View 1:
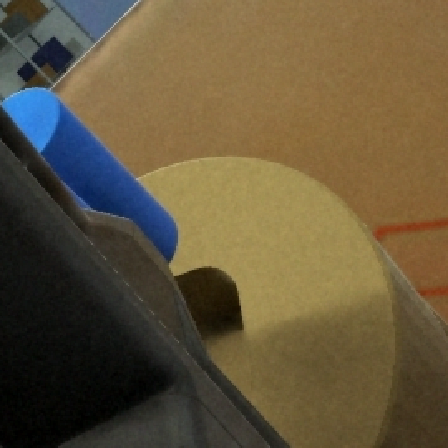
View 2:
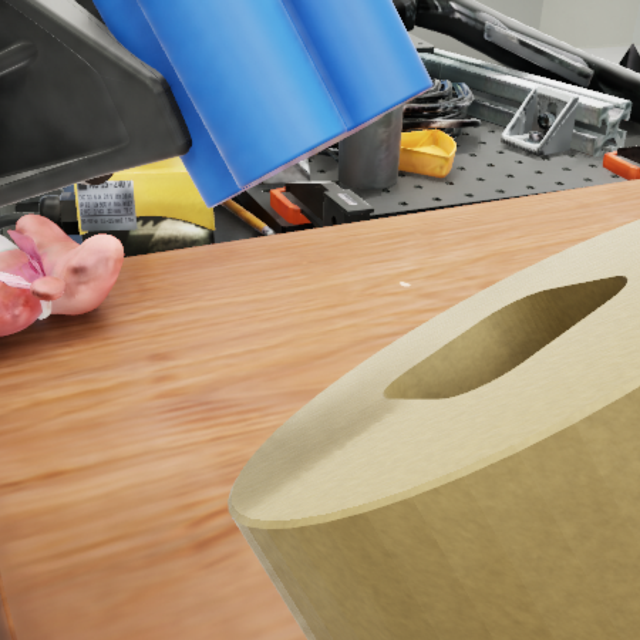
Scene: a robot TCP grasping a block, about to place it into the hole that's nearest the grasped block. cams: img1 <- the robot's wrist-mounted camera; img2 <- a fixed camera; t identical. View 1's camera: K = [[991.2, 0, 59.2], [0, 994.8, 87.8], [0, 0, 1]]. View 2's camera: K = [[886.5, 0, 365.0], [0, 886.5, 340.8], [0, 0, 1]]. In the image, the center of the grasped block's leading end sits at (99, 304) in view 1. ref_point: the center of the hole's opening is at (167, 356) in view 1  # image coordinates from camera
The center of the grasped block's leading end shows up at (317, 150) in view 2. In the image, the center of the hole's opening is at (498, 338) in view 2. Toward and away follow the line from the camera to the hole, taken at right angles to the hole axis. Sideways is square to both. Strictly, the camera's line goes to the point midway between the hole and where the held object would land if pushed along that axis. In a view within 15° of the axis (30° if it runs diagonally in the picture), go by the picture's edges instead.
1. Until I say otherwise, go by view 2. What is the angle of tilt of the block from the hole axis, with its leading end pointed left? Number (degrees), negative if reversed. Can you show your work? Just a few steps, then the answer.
Leading end at (317, 150)
20 mm back along its center line: (259, 38)
If it were straight, that would be at (256, 41)
The difference has a component of 3.4 px right
At about 6.15 px/mm, that's 3.4 / 6.15 = 0.6 mm
Its back end leans asin(0.6 / 20) = 2° that way, so its leading end points left
Answer: 2

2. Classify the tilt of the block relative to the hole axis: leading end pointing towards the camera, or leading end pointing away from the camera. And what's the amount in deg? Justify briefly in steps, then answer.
If it were straight, the block would be seen about 93° from end-on
It's seen about 91° from end-on
Its back end leans 93 - 91 = 2° towards the camera, so its leading end points away from the camera
Answer: 2 degrees away

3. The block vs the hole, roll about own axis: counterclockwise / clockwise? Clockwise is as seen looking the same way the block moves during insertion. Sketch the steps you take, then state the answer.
Across its leading end, its midline runs from (226, 198) to (400, 106)
Matched to the hole, that would run from (225, 198) to (401, 106)
So it's rolled about 2° counterclockwise
Answer: Counterclockwise

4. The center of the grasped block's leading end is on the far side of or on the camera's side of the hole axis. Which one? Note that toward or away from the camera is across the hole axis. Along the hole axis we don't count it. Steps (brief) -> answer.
View 2: leading end at (317, 150), hole at (498, 338)
View 1: leading end at (99, 304), hole at (167, 356)
Let g be the gap along the axis, d the offset away from view 2's camera, and s the offset to the right in view 2
s ≈ -11.3 mm
In view 2 it looks 41.8 mm out along the axis: 0.98 g + 0.22 d + 0.01 s = 41.8
In view 1 it looks 0.3 mm across the axis (down is positive): 0.93 d + 0.37 s = 0.3
Solving: g = 41.7 mm, d = 4.8 mm
Answer: Far side

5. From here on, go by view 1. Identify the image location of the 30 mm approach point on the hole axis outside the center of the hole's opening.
(96, 299)

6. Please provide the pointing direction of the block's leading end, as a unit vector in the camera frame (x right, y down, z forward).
[0.57, 0.58, 0.58]

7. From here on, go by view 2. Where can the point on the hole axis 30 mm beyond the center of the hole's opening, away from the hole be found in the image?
(412, 179)

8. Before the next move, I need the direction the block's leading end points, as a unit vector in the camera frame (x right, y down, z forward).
[0.46, 0.87, 0.19]

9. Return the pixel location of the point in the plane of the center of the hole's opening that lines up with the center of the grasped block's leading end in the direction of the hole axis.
(437, 365)

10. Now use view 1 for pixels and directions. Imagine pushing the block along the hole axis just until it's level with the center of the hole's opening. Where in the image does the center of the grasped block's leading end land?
(203, 386)

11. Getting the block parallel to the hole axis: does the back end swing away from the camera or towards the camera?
Towards

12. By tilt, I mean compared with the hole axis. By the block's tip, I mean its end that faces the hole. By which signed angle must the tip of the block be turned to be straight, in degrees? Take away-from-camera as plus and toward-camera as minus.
+2°
